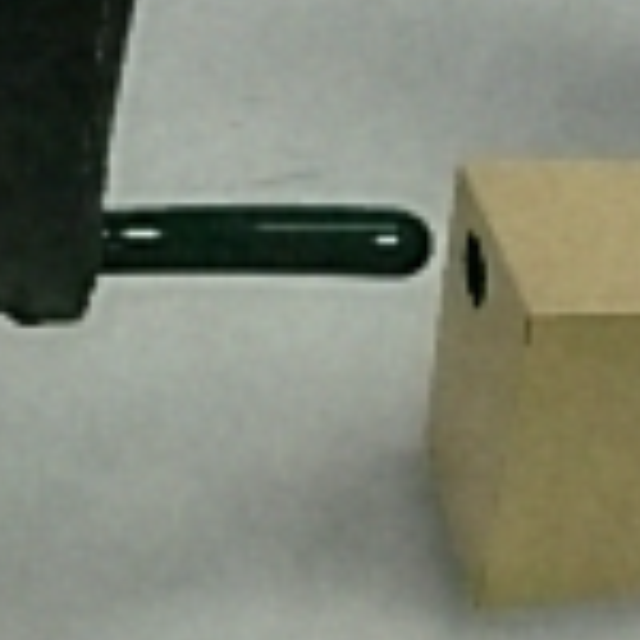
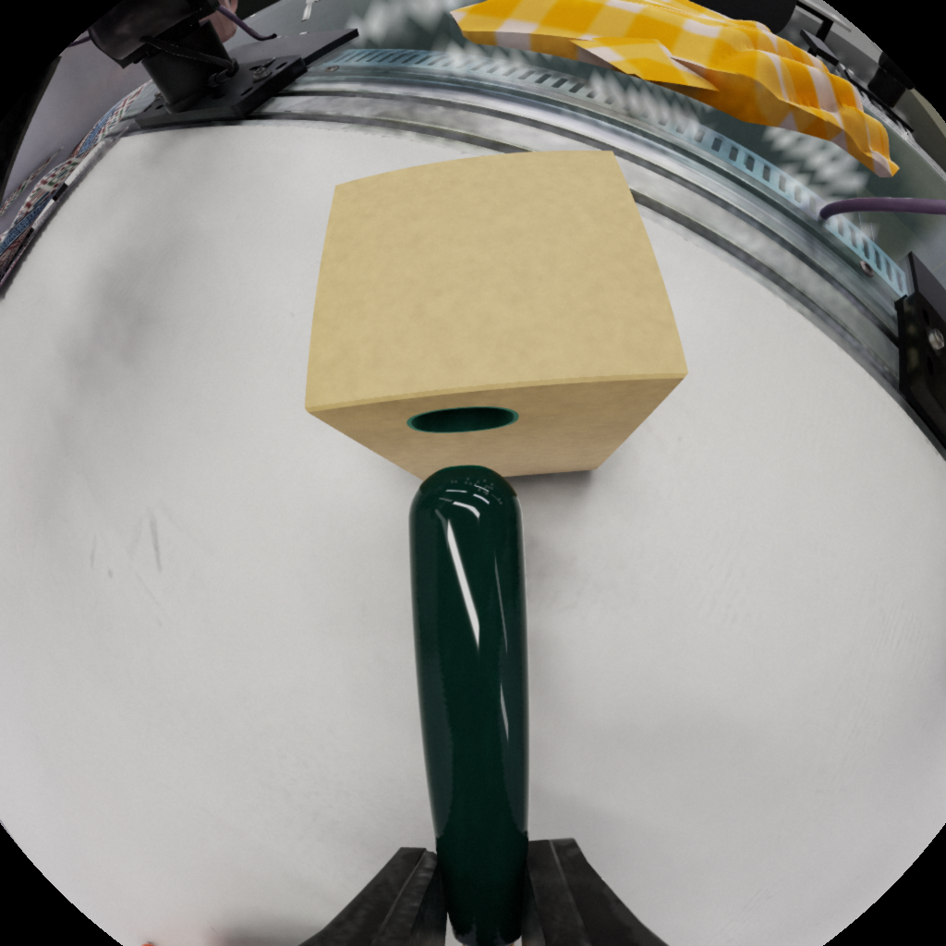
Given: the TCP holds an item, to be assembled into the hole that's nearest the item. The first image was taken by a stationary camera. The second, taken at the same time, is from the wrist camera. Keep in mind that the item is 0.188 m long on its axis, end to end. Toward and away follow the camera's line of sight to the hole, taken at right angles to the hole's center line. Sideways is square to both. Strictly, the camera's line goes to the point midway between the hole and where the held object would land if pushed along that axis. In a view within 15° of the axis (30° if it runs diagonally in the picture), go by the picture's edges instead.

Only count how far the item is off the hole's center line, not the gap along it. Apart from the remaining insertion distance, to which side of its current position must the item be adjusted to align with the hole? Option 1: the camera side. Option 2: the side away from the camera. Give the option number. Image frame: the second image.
2
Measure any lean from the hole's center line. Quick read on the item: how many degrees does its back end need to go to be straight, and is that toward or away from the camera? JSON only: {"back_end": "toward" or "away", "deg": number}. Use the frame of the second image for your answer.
{"back_end": "away", "deg": 6}
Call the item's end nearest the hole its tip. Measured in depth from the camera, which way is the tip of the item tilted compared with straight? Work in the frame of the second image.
Away from the camera
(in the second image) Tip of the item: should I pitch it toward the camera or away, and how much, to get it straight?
Toward, 6°
